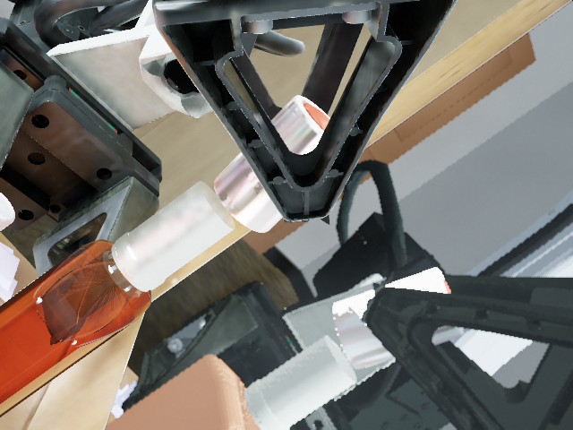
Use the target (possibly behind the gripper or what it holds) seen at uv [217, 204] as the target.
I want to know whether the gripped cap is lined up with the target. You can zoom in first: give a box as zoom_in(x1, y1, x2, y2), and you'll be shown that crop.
zoom_in(140, 30, 400, 290)
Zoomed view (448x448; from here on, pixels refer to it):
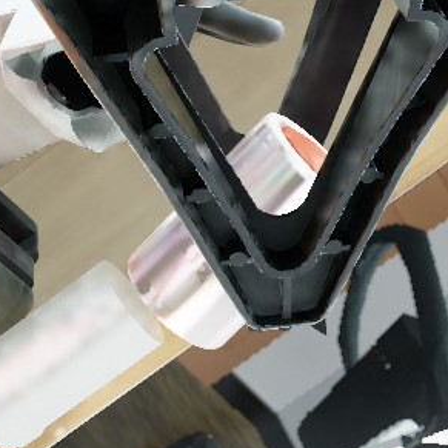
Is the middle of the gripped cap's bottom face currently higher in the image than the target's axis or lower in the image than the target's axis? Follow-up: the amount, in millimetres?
4.5 mm lower
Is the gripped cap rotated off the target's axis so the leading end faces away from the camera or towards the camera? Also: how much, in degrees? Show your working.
If it were straight, the gripped cap would be seen about 80° from end-on
It's seen about 68° from end-on
Its tail end leans 80 - 68 = 12° towards the camera, so its leading end points away from the camera
So: 12° away
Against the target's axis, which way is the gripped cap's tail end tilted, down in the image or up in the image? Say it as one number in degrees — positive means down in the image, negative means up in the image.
-8
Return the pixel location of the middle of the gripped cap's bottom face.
(176, 301)
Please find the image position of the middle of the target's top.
(133, 300)
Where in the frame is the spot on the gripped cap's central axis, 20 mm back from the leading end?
(251, 225)
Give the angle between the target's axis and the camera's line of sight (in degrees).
78
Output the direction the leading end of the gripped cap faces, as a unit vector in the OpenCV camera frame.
[-0.68, 0.65, 0.34]
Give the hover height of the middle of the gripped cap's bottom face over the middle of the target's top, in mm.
5.6
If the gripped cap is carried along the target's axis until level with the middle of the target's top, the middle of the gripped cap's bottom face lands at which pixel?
(151, 319)
